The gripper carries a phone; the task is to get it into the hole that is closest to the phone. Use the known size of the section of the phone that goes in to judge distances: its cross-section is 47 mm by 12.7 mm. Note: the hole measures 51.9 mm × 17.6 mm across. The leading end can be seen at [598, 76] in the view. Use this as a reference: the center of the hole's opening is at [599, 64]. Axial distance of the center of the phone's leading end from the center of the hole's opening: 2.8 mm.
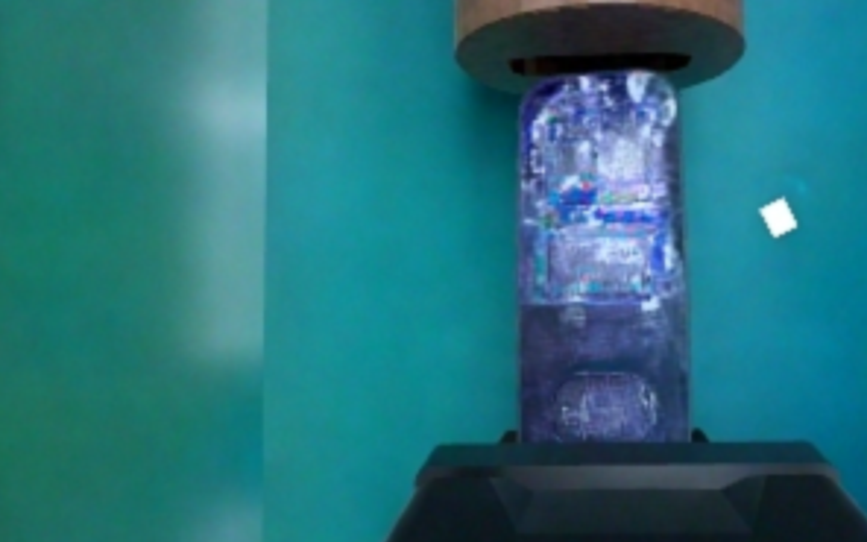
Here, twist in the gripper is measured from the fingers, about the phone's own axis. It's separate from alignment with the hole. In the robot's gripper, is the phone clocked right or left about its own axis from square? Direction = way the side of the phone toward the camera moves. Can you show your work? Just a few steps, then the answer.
Across its leading end, its midline runs from [541, 81] to [657, 72]
Square in the fingers, that would run from [539, 77] to [657, 75]
So it's rolled about 9° left
Answer: left

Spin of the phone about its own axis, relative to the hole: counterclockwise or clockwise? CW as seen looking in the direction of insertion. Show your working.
Across its leading end, its midline runs from [541, 81] to [657, 72]
Matched to the hole, that would run from [539, 77] to [657, 75]
So it's rolled about 8° counterclockwise
Answer: counterclockwise

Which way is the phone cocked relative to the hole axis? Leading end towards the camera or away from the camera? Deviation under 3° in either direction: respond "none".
away
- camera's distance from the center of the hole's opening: 17.7 cm
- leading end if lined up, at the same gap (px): [599, 74]
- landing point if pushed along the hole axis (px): [598, 67]
